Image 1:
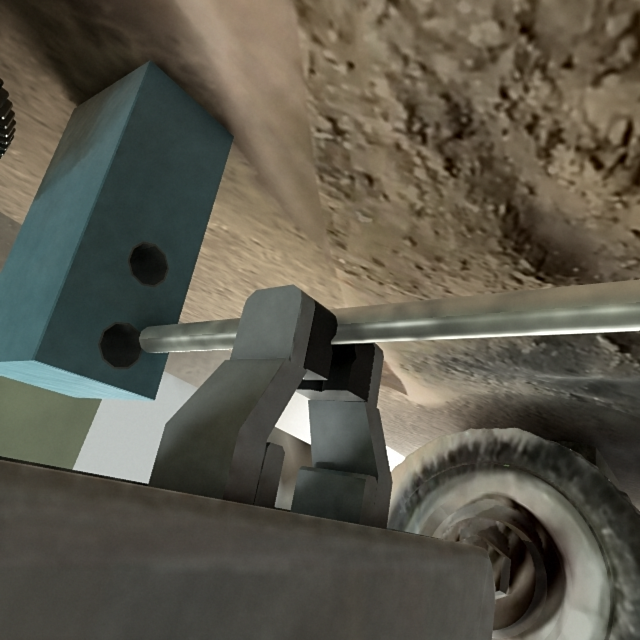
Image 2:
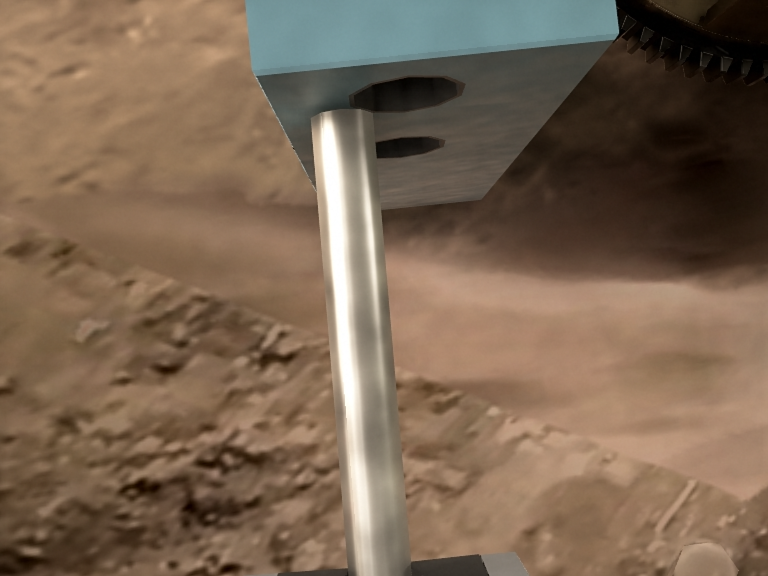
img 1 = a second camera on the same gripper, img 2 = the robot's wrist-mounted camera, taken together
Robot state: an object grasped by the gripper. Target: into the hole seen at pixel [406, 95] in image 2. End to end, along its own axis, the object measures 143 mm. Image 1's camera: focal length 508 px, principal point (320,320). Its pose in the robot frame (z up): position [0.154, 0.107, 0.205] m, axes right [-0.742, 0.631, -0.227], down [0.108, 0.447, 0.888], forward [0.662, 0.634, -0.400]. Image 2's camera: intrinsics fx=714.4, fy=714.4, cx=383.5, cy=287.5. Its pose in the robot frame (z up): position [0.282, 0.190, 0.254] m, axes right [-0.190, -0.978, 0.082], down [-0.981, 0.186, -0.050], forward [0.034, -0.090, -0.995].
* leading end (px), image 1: (150,339)
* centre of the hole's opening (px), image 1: (121,345)
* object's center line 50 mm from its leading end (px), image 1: (261,332)
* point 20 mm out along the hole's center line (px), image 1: (159,343)
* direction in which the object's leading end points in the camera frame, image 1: [-0.81, 0.07, 0.59]
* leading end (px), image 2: (342,118)
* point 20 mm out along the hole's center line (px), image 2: (422,245)
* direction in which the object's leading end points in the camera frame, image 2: [-0.08, -1.00, 0.04]
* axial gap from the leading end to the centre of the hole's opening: 1 mm
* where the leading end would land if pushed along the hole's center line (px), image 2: (341,113)
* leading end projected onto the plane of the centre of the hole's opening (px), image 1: (149,339)
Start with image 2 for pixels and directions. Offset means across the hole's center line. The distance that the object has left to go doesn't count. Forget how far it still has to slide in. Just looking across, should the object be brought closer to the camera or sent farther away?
closer
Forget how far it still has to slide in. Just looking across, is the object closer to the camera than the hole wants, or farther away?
farther away
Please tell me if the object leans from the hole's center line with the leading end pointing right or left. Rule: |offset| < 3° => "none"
none
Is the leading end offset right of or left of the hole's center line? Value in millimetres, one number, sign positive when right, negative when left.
-9
